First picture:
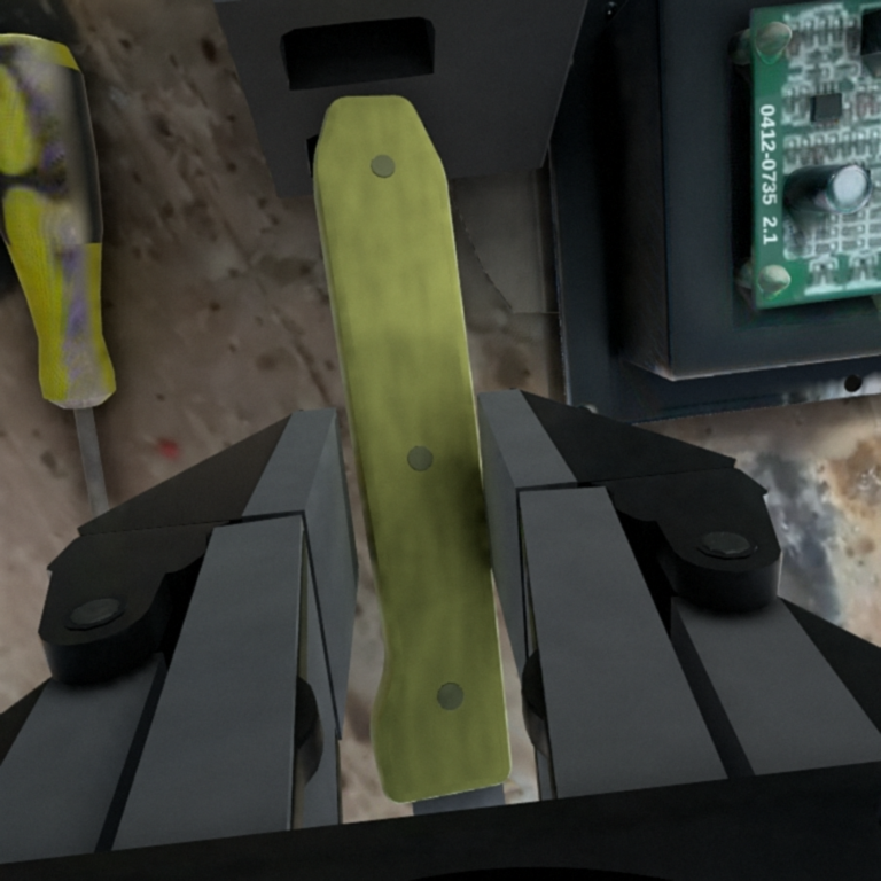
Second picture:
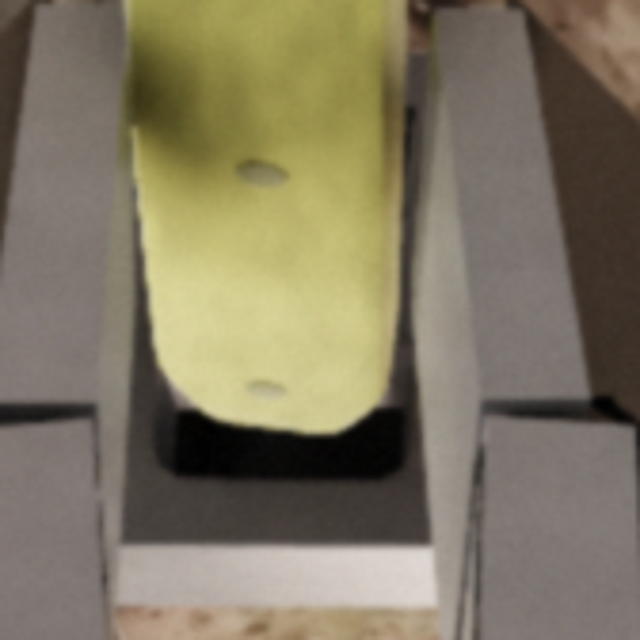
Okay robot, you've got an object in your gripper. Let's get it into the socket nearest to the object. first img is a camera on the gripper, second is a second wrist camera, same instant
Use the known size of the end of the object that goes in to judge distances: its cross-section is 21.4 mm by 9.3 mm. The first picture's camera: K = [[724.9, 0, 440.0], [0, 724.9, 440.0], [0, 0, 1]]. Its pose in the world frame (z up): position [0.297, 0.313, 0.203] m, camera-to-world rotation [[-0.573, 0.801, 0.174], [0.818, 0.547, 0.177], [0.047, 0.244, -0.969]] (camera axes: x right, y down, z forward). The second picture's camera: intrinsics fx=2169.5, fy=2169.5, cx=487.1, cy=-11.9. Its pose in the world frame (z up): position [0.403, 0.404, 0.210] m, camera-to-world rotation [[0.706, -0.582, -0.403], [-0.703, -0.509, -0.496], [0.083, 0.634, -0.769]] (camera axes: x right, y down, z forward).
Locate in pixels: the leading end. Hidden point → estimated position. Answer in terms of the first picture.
(368, 106)
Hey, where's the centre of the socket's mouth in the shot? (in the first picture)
(359, 53)
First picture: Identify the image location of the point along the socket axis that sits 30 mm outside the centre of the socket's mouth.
(382, 210)
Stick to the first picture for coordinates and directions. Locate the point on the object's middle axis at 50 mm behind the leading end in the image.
(406, 400)
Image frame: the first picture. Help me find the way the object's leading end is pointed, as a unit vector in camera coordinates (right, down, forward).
[-0.13, -0.99, 0.11]
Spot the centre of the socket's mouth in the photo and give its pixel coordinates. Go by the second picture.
(284, 412)
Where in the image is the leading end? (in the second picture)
(279, 390)
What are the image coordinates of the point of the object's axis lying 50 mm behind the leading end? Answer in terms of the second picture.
(277, 170)
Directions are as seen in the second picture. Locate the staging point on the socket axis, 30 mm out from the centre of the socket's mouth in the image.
(277, 341)
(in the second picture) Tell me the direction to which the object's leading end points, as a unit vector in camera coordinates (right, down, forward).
[-0.08, 0.50, 0.86]
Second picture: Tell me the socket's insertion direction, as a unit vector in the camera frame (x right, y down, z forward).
[-0.07, 0.39, 0.92]
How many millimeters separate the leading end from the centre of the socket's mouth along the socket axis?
10.7 mm
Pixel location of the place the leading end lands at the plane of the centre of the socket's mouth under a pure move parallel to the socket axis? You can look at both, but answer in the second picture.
(281, 413)
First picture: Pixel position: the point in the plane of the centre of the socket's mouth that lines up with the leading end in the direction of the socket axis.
(360, 53)
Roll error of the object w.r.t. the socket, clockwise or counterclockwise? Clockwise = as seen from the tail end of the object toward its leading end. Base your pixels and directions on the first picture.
Clockwise
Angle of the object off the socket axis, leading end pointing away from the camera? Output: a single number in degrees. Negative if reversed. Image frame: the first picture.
-7.2
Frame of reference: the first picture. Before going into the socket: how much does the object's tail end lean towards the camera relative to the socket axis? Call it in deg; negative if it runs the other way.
-7.2
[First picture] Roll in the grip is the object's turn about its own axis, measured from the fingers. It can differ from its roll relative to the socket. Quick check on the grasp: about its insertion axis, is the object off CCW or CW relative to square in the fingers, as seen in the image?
CW
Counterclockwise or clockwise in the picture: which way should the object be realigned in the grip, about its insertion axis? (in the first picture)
counterclockwise
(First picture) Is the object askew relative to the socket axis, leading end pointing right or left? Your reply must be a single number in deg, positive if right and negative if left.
+1.0
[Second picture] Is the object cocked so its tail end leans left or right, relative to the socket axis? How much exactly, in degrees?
Right, 0.7°
